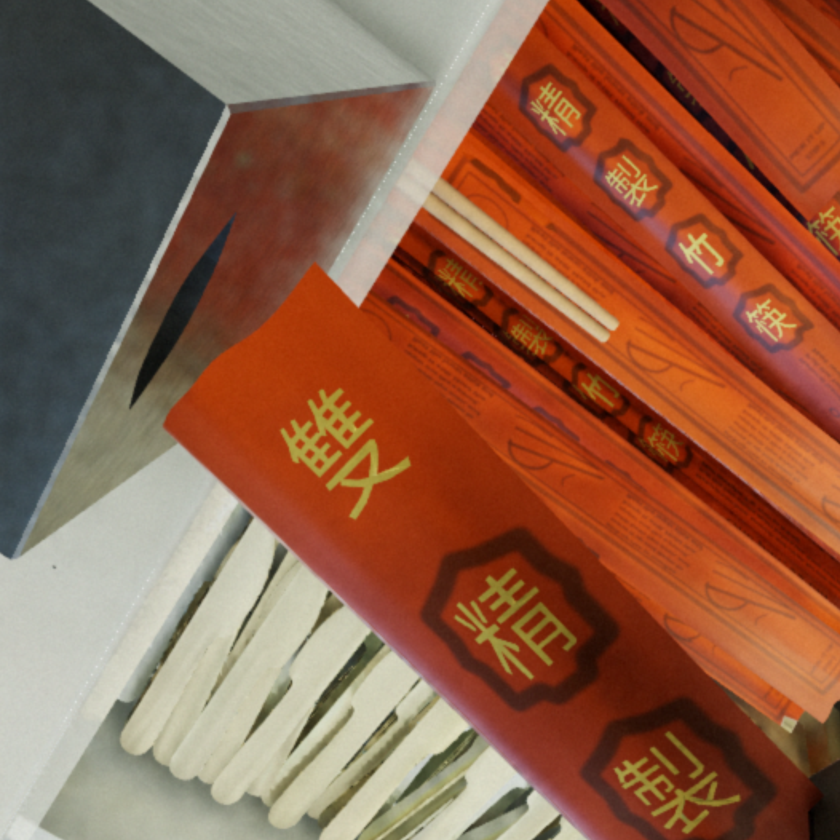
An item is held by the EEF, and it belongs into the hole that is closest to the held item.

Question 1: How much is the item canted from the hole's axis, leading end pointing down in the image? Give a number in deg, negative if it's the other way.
-11
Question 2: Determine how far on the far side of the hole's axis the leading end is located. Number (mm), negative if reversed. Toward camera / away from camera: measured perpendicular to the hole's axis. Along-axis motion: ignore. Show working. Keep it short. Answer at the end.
Leading end at (230, 344), hole at (178, 316)
Gap along the axis ≈ 10.1 mm
Pushed straight in, it lands at (145, 285)
Its miss has a component of 45.4 px towards the camera
Scale that way ≈ 2.89 px/mm
Offset = 45.4 / 2.89 = 15.7 mm
Answer: -15.7
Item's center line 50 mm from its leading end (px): (554, 671)
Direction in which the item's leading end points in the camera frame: [-0.68, -0.72, -0.17]
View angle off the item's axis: 77°
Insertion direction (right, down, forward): [-0.80, -0.57, -0.19]
